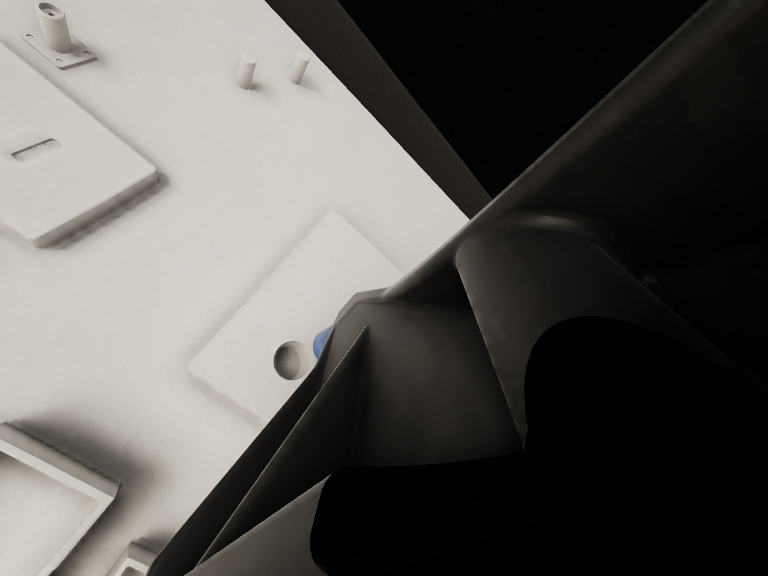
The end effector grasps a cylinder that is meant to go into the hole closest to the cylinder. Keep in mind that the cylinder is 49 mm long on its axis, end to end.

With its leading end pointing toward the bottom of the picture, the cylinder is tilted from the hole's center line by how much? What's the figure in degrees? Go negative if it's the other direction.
1

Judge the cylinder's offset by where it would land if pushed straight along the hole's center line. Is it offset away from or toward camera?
Away

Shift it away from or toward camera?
Toward
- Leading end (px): (329, 348)
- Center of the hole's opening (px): (293, 360)
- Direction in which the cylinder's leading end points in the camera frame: [-0.54, 0.33, 0.77]
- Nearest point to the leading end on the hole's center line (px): (304, 355)
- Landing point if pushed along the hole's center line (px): (317, 353)
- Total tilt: 1°
